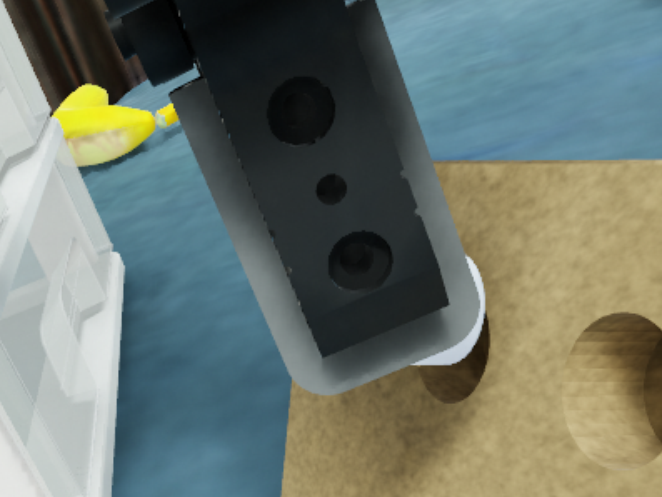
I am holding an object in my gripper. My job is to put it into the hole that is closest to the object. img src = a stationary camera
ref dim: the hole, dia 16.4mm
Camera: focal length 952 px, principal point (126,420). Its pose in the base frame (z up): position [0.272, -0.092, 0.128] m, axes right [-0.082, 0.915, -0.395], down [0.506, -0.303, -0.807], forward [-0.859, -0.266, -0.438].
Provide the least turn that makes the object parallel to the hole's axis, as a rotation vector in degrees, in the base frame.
[0, 0, 0]
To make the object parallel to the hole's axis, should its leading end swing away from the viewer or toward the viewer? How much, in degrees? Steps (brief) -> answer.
Leading end at (451,307)
10 mm back along its center line: (382,307)
If it were straight, that would be at (382,306)
The difference has a component of 0.4 px away from the viewer
At about 4.23 px/mm, that's 0.4 / 4.23 = 0.1 mm
Its rear end leans asin(0.1 / 10) = 1° that way, so its leading end points toward the viewer
Answer: away, 1°
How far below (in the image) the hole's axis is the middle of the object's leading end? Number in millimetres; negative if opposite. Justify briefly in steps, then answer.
Leading end at (451,307), hole at (450,342)
Gap along the axis ≈ 2.1 mm
Pushed straight in, it lands at (465,307)
Its miss has a component of 34.2 px toward the top of the picture
Scale that way ≈ 7.64 px/mm
Offset = 34.2 / 7.64 = 4.5 mm
Answer: -4.5
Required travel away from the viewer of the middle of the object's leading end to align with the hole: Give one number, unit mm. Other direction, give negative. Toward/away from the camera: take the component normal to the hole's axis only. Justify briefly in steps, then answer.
Leading end at (451,307), hole at (450,342)
Gap along the axis ≈ 2.1 mm
Pushed straight in, it lands at (465,307)
Its miss has a component of 14.3 px toward the viewer
Scale that way ≈ 4.63 px/mm
Offset = 14.3 / 4.63 = 3.1 mm
Answer: 3.1
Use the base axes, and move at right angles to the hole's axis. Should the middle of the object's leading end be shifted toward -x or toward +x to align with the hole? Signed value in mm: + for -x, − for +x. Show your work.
Move toward the bottom of the picture ≈ 4.5 mm, along [0.42, -0.33, -0.85]
Move away from the viewer ≈ 3.1 mm, along [-0.85, -0.48, -0.23]
x: 4.5 × 0.42 + 3.1 × -0.85 = -0.7 mm
Answer: 0.7
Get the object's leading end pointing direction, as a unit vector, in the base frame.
[-0.32, 0.82, -0.48]
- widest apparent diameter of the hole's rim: 124 px
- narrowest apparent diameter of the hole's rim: 74 px
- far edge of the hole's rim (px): (415,340)
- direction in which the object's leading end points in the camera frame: [0.96, -0.03, 0.27]
